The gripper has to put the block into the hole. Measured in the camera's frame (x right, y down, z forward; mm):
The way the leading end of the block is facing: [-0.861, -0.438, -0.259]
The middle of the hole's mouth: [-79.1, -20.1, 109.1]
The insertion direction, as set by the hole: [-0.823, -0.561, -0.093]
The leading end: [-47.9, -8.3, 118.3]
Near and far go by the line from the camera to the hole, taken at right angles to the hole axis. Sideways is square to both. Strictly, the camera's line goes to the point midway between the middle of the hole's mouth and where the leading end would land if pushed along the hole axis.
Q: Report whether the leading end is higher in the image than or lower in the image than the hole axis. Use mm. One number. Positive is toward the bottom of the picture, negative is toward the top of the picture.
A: -9

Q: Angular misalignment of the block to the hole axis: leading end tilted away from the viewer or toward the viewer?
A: toward

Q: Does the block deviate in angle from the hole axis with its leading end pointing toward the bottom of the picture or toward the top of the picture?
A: down

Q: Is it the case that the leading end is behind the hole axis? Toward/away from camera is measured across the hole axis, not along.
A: yes
